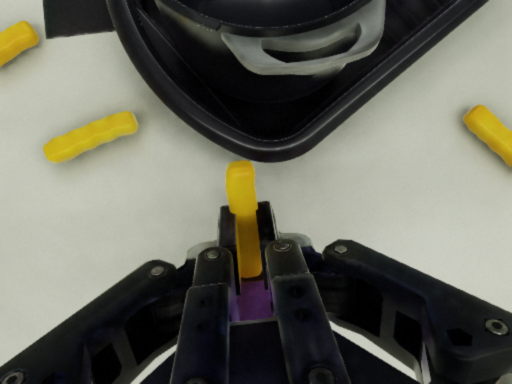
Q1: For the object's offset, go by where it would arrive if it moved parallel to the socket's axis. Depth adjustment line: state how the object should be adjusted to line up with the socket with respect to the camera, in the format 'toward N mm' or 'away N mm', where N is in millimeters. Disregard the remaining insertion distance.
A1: away 4 mm

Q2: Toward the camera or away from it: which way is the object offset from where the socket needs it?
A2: Toward

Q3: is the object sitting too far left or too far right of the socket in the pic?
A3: too far left

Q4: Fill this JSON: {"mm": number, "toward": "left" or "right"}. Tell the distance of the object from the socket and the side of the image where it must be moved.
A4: {"mm": 2, "toward": "right"}

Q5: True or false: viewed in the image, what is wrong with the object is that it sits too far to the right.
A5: False
